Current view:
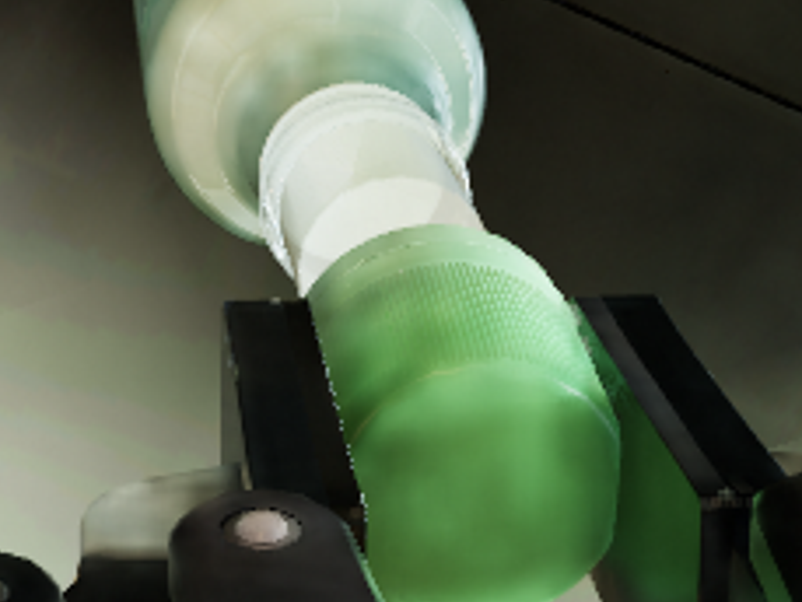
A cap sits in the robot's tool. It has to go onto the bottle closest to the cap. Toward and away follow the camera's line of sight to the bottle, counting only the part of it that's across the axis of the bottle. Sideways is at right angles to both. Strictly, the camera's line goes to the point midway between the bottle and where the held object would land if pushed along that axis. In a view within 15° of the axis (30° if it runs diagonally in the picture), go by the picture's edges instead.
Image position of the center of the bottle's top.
(395, 270)

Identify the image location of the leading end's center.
(426, 348)

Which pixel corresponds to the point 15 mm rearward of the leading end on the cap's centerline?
(457, 445)

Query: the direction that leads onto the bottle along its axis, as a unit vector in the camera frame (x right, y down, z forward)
[-0.07, -0.22, 0.97]

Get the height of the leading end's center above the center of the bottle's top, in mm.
33

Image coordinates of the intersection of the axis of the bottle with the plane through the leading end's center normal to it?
(454, 409)

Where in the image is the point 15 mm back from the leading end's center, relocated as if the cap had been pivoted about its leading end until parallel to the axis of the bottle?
(458, 424)

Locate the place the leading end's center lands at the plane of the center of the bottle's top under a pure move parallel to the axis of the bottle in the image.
(371, 218)

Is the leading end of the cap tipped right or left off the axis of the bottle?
right

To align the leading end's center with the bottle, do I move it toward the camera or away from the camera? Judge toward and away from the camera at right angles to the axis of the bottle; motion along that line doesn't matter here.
away

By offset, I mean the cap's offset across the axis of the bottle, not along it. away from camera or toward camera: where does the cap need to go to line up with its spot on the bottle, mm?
away from camera, 6 mm

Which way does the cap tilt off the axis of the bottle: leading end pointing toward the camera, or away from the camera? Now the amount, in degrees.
7° toward

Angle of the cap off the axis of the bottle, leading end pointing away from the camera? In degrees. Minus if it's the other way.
-7
